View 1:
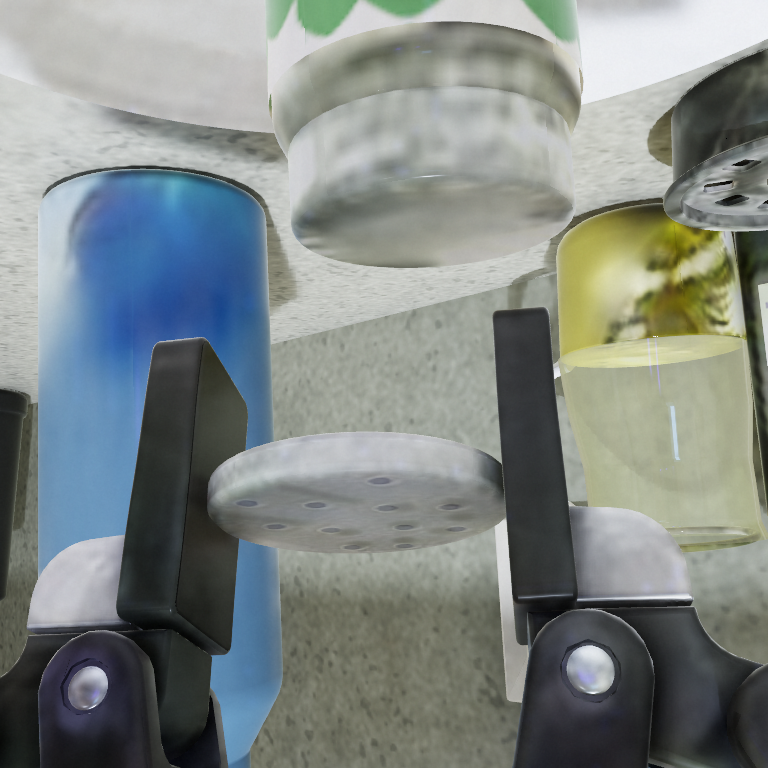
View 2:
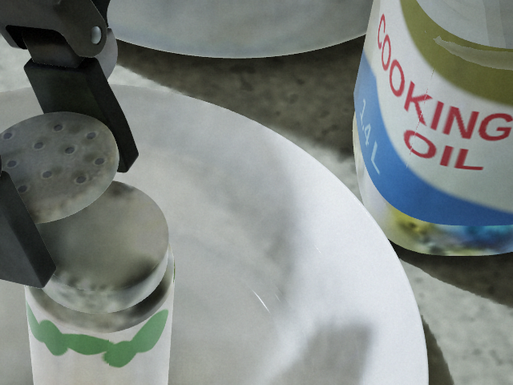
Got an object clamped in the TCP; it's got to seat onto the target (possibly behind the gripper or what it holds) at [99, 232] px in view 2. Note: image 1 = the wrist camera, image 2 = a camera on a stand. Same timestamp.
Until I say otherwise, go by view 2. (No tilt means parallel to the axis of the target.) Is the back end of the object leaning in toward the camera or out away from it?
away
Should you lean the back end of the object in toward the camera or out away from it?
toward
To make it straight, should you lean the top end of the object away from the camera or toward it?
toward
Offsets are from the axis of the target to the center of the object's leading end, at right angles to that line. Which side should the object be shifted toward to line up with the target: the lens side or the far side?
the far side
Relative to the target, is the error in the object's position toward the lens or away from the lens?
Toward the lens
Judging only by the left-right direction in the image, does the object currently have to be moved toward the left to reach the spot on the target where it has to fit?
No
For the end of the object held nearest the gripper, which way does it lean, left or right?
left
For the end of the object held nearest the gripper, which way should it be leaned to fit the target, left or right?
right
